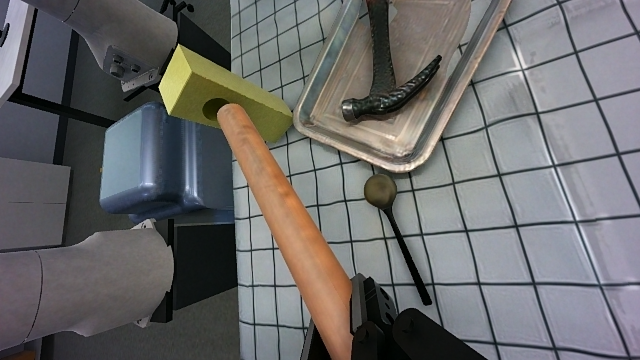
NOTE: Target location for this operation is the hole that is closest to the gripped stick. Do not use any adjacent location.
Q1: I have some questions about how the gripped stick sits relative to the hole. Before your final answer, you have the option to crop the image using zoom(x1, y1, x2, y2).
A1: zoom(150, 50, 320, 220)
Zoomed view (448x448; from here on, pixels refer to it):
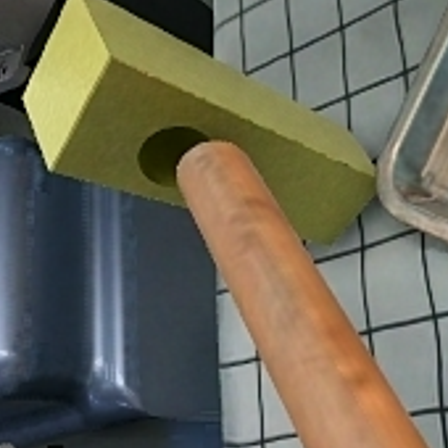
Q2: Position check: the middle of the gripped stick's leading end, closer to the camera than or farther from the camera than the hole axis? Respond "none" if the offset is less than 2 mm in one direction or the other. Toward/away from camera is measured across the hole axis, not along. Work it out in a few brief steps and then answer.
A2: Leading end at (215, 173), hole at (178, 158)
Gap along the axis ≈ 19.0 mm
Pushed straight in, it lands at (197, 141)
Its miss has a component of 9.7 px closer to the camera
Scale that way ≈ 2.18 px/mm
Offset = 9.7 / 2.18 = 4.4 mm
Answer: Closer
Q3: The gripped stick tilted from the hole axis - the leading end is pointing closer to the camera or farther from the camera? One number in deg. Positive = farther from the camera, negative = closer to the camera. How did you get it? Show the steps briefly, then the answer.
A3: If it were straight, the gripped stick would be seen about 43° from end-on
It's seen about 34° from end-on
Its tail end leans 43 - 34 = 9° closer to the camera, so its leading end points farther from the camera
Answer: 9
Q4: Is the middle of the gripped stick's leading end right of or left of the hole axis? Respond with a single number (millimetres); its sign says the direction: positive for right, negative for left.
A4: 9.5
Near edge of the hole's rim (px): (162, 129)
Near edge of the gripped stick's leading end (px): (199, 142)
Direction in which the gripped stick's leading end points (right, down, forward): [-0.51, -0.69, 0.51]
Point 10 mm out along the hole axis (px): (187, 175)
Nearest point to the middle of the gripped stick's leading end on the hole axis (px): (195, 191)
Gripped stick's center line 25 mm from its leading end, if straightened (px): (239, 219)
